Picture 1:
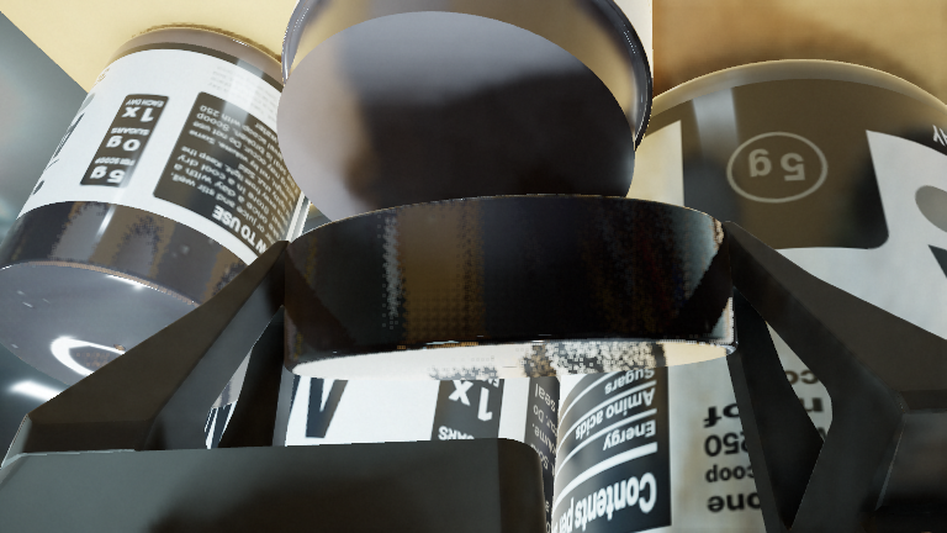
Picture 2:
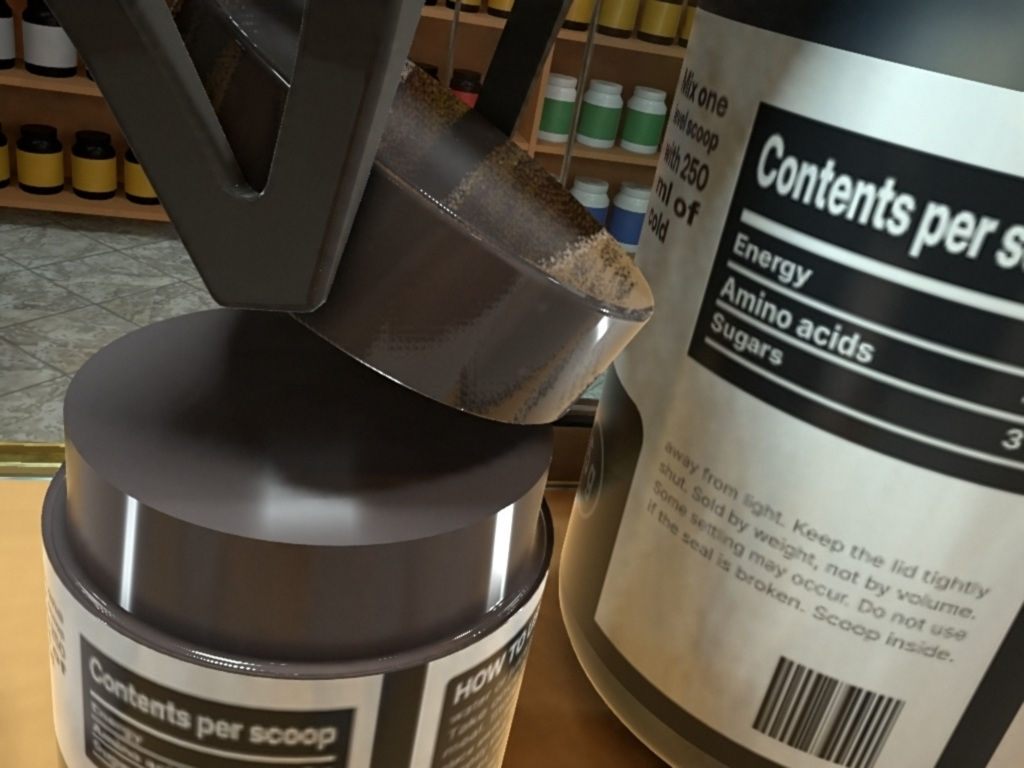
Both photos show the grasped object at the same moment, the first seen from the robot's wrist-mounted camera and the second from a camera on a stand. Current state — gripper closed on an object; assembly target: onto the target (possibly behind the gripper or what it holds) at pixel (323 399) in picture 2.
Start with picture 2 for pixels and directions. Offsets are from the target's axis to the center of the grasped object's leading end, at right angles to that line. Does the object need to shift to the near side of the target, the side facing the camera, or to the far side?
near
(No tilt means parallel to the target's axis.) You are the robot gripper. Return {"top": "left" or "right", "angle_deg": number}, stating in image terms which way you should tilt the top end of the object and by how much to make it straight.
{"top": "left", "angle_deg": 27}
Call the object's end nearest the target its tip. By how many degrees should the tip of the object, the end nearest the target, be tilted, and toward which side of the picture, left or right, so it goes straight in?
27° to the right
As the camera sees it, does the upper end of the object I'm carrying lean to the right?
Yes
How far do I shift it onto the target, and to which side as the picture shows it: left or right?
5 mm to the left
